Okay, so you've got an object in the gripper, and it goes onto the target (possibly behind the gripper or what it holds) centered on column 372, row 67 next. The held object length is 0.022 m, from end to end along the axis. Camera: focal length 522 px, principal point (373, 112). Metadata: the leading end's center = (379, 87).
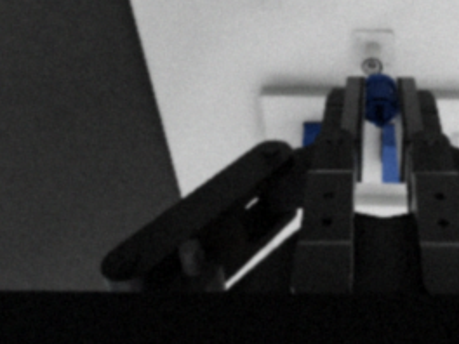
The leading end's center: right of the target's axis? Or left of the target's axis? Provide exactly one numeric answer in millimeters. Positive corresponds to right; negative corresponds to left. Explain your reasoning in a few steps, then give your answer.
Leading end at (379, 87), target at (372, 67)
Gap along the axis ≈ 11.3 mm
Pushed straight on, it lands at (379, 73)
Its miss has a component of 7.3 px right
Scale that way ≈ 2.44 px/mm
Offset = 7.3 / 2.44 = 3.0 mm
Answer: 3.0
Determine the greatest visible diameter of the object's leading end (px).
36
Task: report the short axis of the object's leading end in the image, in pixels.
29
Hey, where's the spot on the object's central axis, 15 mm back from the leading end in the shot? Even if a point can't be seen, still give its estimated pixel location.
(379, 111)
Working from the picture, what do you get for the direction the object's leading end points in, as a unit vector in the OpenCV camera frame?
[0.00, -0.64, 0.77]
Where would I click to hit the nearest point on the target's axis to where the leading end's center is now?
(371, 81)
